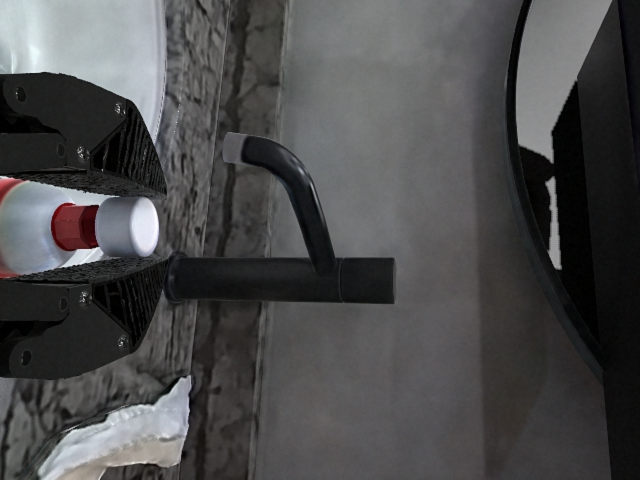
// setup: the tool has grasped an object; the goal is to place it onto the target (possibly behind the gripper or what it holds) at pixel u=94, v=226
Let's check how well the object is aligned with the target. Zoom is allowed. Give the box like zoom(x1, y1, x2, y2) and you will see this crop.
zoom(30, 150, 180, 300)
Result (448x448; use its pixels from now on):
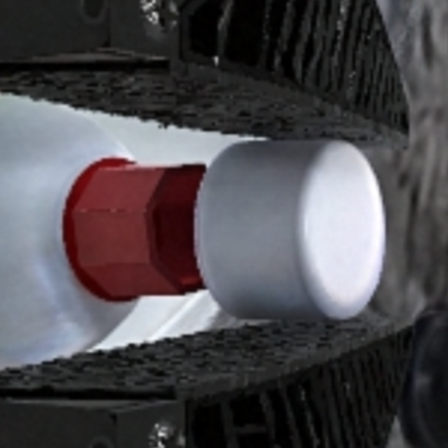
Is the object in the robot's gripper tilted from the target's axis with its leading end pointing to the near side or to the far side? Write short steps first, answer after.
If it were straight, the object would be seen about 52° from end-on
It's seen about 61° from end-on
Its tail end leans 61 - 52 = 9° to the far side, so its leading end points to the near side
Answer: Near side
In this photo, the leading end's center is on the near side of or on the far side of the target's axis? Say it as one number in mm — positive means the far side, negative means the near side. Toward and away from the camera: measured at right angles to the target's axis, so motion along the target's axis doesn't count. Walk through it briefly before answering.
Leading end at (239, 230), target at (193, 228)
Gap along the axis ≈ 10.0 mm
Pushed straight on, it lands at (173, 232)
Its miss has a component of 19.9 px to the near side
Scale that way ≈ 5.4 px/mm
Offset = 19.9 / 5.4 = 3.7 mm
Answer: -3.7
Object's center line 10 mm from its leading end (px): (314, 230)
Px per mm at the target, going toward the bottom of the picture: 7.6
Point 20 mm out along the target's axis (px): (325, 225)
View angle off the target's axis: 51°
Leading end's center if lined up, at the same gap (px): (258, 227)
